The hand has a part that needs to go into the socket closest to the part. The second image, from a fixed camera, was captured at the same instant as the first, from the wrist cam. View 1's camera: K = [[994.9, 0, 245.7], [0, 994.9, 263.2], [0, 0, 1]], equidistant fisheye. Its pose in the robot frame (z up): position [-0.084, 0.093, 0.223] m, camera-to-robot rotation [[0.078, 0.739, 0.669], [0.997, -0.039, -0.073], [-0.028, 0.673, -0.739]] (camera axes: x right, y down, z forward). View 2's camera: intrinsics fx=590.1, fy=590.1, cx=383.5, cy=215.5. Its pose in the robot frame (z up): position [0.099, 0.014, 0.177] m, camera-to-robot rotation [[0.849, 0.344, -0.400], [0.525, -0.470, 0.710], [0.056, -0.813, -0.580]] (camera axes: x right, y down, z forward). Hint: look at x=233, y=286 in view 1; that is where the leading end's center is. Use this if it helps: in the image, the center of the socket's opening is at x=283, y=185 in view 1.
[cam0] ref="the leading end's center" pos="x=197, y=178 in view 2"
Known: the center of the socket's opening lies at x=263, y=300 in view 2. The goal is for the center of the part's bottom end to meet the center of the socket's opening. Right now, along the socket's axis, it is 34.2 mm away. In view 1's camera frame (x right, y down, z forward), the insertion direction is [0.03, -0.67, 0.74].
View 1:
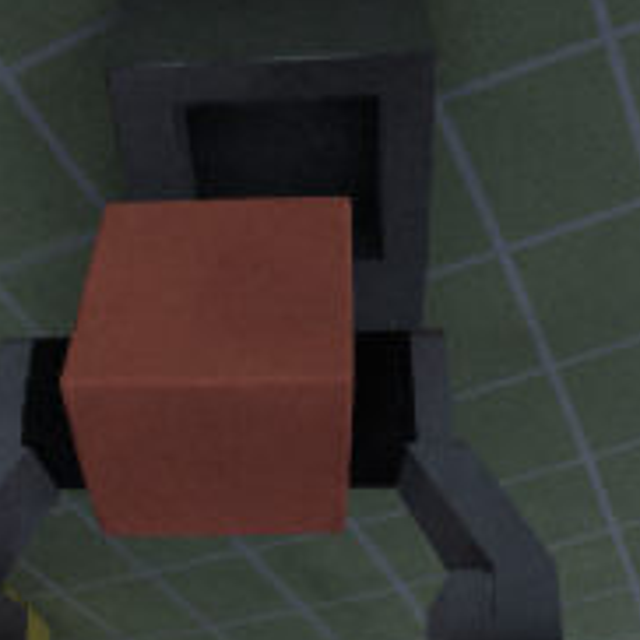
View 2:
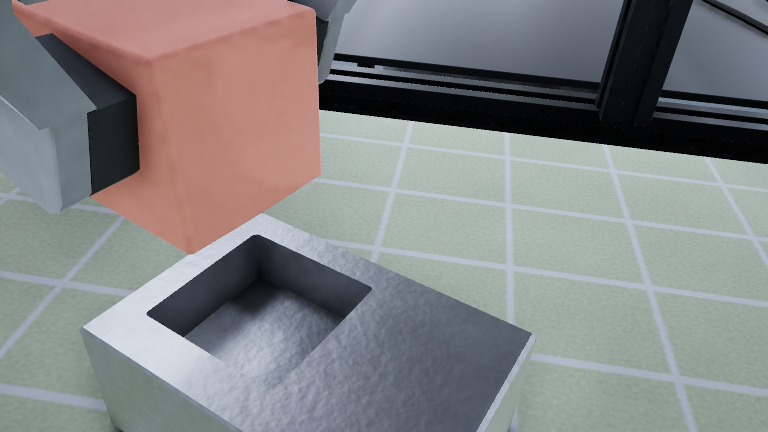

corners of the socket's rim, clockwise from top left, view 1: x=170, y=104, x=386, y=94, x=384, y=258, x=194, y=266
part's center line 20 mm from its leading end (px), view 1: x=226, y=389
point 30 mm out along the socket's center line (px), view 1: x=284, y=301
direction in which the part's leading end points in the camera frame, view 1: [0.04, -0.69, 0.72]
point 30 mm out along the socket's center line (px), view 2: x=254, y=192
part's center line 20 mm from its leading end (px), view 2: x=183, y=82
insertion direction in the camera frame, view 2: [-0.06, 0.81, 0.58]
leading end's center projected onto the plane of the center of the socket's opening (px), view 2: x=216, y=305
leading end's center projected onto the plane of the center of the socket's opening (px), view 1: x=240, y=153

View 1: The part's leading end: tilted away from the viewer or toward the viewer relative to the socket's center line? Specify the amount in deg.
toward, 1°

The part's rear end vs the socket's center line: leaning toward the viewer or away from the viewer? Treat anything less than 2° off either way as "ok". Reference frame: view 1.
ok

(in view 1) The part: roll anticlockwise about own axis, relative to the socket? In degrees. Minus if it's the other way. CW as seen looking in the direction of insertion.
-2

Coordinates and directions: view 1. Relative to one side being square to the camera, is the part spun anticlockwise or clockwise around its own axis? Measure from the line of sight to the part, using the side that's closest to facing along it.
anticlockwise

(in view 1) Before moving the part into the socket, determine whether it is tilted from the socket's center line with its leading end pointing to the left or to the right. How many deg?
right, 1°

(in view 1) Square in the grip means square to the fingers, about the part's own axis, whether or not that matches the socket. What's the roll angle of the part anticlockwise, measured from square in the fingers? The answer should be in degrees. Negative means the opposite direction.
-1

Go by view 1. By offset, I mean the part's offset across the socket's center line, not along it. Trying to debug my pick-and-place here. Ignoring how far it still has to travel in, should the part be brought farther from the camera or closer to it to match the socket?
Farther

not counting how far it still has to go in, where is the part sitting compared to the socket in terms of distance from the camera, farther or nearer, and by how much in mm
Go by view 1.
nearer, 7.0 mm

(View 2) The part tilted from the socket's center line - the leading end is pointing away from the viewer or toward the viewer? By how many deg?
away, 1°

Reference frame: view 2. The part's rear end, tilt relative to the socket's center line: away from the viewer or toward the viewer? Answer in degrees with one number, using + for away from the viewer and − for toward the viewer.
-1
